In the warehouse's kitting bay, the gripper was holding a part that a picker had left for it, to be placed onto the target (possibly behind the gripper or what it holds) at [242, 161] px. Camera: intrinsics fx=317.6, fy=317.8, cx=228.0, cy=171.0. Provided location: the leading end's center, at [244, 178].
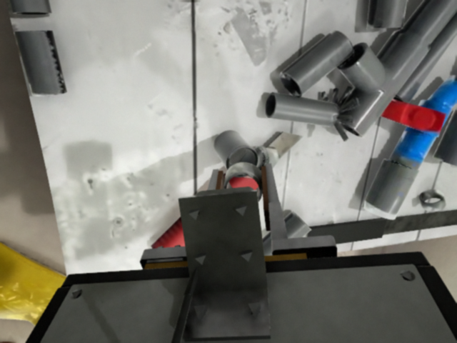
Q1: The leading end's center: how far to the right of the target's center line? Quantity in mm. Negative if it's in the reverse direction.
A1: -4.1
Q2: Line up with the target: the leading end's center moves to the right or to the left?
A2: Right
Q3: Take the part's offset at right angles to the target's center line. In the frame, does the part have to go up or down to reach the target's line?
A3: It has to go up in the frame.
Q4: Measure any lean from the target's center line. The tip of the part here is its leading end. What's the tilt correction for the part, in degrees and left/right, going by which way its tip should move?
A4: 21° left
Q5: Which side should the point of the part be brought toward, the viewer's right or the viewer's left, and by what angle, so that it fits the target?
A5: The viewer's left, 21°
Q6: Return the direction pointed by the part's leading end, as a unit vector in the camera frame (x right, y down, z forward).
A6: [0.09, -0.37, 0.93]
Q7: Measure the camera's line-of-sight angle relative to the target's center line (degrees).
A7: 27
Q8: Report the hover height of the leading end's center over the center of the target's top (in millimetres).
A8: 17.7
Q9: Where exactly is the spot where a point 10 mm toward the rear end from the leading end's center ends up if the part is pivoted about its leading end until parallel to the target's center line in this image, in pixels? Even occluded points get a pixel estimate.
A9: [248, 184]
